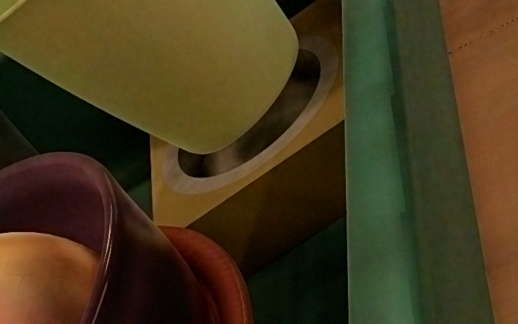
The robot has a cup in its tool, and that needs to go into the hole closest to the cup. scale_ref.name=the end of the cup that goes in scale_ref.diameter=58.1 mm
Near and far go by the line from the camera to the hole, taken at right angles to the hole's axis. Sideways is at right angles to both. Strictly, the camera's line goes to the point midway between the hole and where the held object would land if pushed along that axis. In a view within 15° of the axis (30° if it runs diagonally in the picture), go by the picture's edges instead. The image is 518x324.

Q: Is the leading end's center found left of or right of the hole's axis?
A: Right
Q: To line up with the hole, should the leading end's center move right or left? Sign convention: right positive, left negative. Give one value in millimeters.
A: -3
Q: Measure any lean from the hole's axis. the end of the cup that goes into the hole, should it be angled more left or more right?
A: left
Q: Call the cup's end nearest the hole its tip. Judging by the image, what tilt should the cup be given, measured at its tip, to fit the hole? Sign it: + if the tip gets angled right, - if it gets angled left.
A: -8°
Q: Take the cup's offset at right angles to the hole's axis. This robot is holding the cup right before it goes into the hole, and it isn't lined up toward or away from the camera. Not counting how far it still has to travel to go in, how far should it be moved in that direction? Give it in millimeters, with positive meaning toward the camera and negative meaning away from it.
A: +2 mm
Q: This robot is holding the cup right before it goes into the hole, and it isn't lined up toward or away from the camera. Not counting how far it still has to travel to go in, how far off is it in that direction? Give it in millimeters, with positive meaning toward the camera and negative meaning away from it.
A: -2 mm
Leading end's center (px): [242, 91]
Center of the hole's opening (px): [247, 111]
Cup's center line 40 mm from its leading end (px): [154, 16]
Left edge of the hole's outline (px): [180, 168]
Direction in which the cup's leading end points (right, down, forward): [0.69, 0.57, 0.45]
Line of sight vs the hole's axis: 65°
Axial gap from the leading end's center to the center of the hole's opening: 5 mm
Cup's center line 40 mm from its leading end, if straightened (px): [167, 3]
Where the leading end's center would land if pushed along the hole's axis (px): [252, 102]
